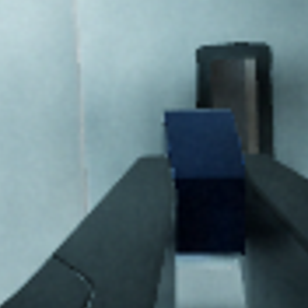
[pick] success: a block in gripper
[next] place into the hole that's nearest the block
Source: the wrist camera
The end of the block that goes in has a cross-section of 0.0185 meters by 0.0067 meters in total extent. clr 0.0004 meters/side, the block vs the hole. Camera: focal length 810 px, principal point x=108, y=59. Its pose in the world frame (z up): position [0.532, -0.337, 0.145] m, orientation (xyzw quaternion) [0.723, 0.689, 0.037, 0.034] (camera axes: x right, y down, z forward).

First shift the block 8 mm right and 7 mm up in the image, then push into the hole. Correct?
Yes. It's already straight, so go ahead.
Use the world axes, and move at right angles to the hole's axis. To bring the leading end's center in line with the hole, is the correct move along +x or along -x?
-x
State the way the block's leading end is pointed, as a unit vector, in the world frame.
[0.00, 0.02, -1.00]
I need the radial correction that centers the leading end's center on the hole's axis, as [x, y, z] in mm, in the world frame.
[-6.2, 8.1, 0.0]
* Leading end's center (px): x=191, y=167
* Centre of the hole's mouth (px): x=235, y=118
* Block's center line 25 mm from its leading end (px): x=209, y=214
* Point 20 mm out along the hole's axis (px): x=259, y=143
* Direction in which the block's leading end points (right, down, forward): [0.01, -0.10, 1.00]
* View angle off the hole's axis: 13.5°
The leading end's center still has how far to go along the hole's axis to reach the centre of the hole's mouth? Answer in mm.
Unclear from nearly end-on: probably 0 to 11 mm. A side view would settle it.
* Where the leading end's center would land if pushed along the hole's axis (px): x=186, y=158
